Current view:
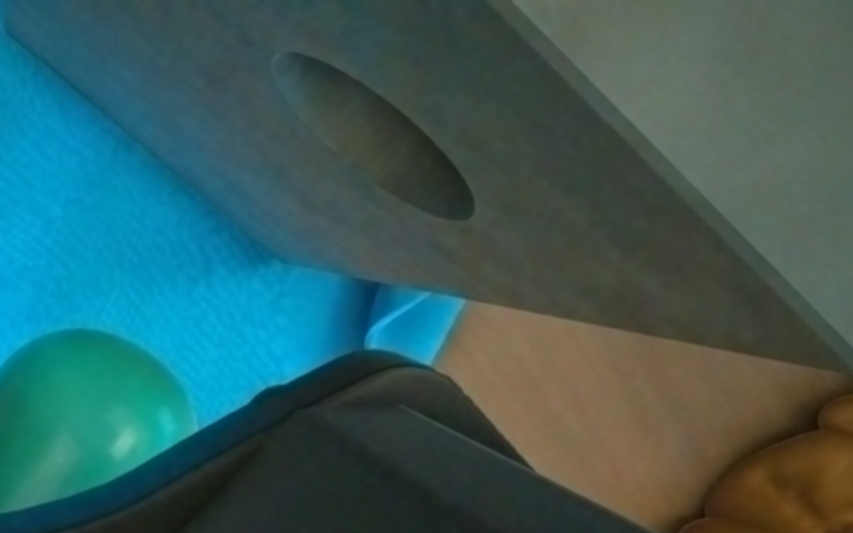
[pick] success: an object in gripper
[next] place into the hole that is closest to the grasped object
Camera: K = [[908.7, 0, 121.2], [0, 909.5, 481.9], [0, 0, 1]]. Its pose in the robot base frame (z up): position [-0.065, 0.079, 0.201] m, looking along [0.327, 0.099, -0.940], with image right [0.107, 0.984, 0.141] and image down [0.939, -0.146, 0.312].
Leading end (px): (165, 366)
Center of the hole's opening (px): (370, 140)
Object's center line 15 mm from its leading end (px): (58, 471)
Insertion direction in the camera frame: [0.61, -0.78, -0.17]
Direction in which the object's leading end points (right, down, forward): [0.72, -0.69, -0.10]
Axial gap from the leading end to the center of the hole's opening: 28.3 mm
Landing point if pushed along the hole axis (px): (351, 124)
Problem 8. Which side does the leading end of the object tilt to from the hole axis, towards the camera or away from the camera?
Away
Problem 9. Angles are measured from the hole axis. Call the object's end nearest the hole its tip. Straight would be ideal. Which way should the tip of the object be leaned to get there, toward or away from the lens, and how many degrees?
Toward the lens, 4°
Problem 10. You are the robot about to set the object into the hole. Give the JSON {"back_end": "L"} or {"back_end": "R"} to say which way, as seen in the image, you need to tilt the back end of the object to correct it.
{"back_end": "R"}
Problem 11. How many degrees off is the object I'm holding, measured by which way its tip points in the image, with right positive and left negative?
8°
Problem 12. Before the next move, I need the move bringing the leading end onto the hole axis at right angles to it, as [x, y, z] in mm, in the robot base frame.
[1.6, 1.6, 0.6]
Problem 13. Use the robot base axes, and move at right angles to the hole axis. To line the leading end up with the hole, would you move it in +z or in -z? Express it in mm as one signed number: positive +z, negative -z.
0.6
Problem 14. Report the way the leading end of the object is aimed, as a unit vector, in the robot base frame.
[-0.60, 0.80, -0.02]
